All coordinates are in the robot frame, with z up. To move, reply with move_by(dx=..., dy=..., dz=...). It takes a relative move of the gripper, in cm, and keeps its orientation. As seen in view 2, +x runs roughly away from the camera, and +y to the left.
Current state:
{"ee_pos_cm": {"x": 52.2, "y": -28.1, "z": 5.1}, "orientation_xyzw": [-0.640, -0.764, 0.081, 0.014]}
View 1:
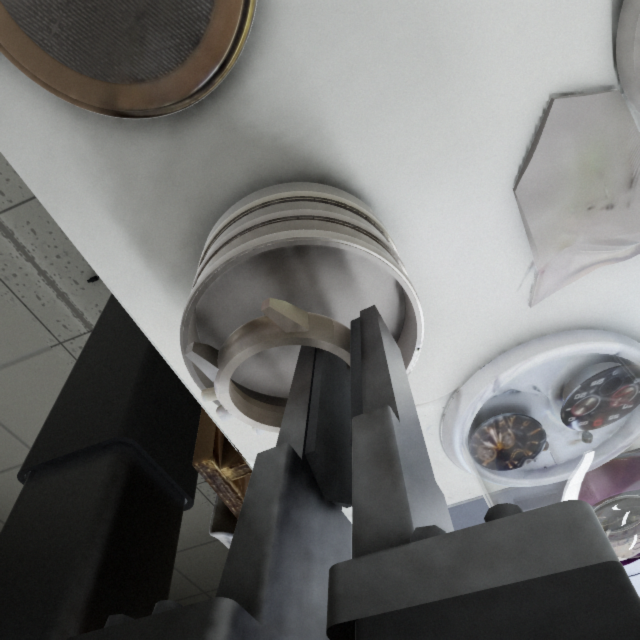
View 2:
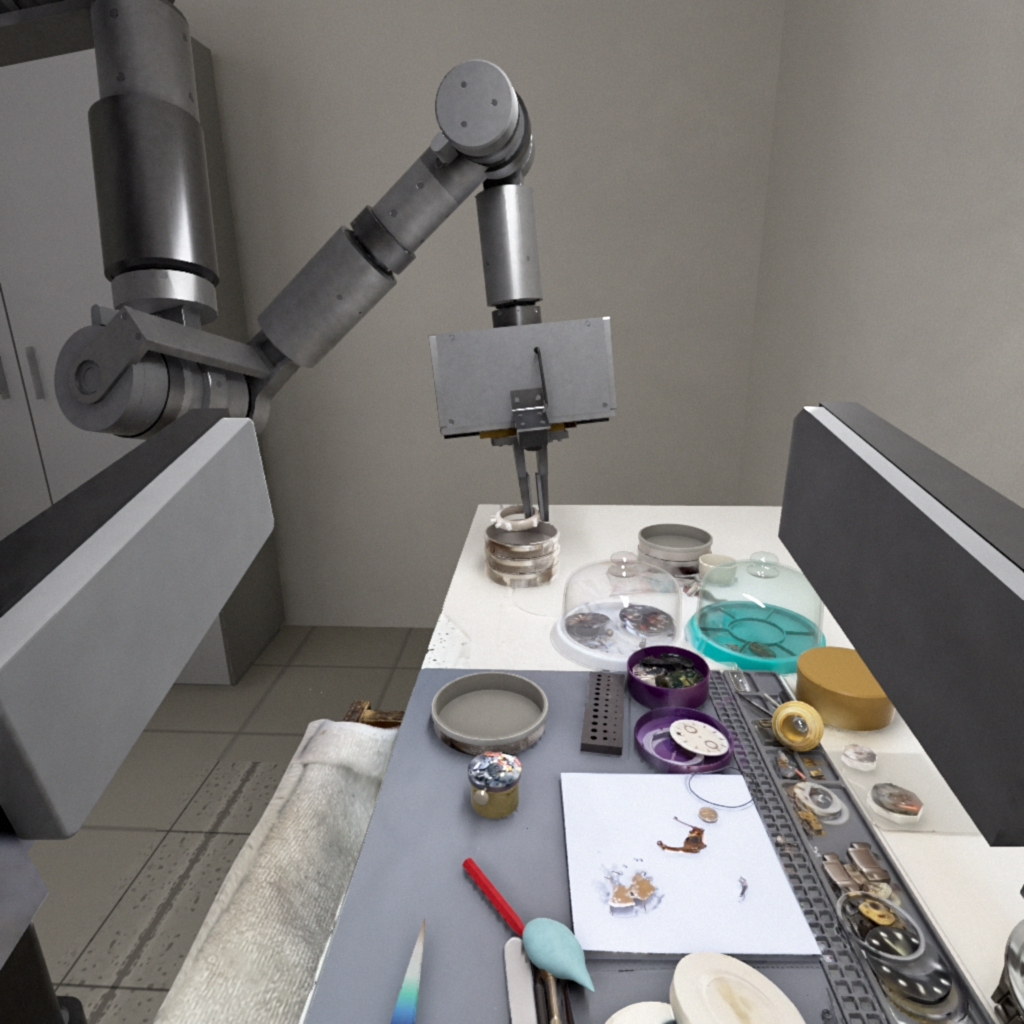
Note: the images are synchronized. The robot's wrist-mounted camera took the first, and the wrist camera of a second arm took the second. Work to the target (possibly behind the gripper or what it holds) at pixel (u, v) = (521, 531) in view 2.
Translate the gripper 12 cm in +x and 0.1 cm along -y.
move_by(dx=12.0, dy=-0.1, dz=0.0)
